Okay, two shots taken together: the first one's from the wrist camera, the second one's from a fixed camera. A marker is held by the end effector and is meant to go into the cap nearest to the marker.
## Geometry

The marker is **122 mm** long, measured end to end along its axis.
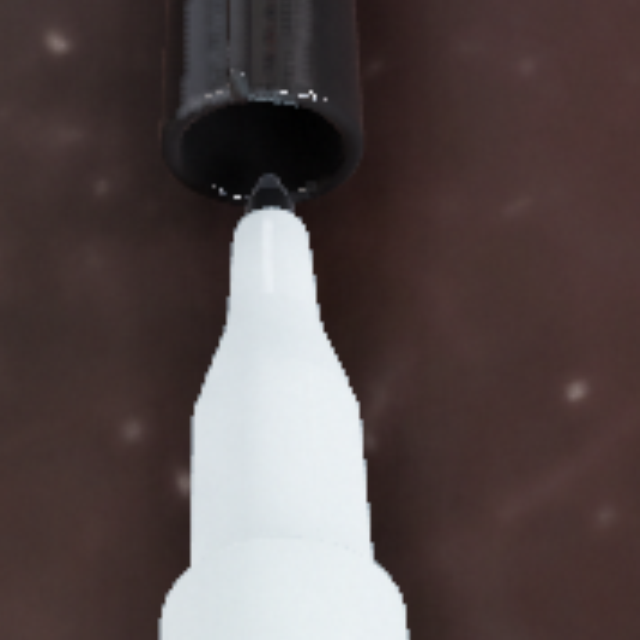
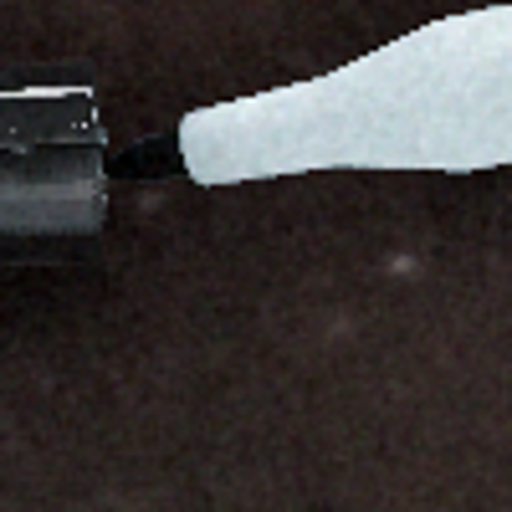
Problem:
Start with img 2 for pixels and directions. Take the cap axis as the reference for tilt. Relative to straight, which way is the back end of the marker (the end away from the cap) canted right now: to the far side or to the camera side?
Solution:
Camera side

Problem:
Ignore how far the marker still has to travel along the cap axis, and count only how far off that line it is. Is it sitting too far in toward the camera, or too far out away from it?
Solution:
Too far out away from it

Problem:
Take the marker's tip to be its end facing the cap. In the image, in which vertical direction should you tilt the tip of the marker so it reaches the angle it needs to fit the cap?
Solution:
Up

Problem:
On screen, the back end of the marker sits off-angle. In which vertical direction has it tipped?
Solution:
Up
